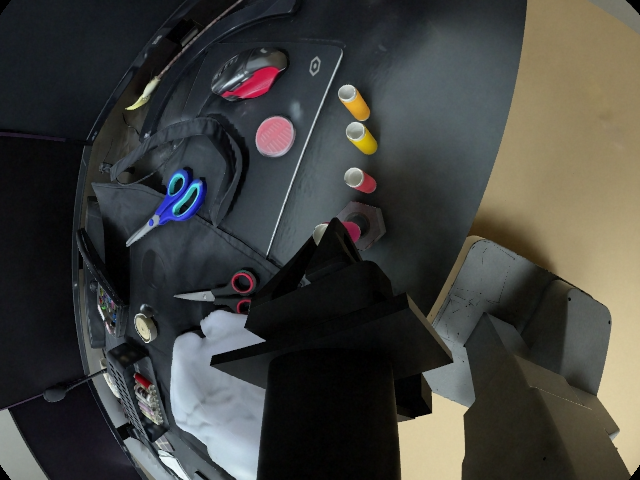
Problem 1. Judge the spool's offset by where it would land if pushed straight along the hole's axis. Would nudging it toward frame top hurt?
No
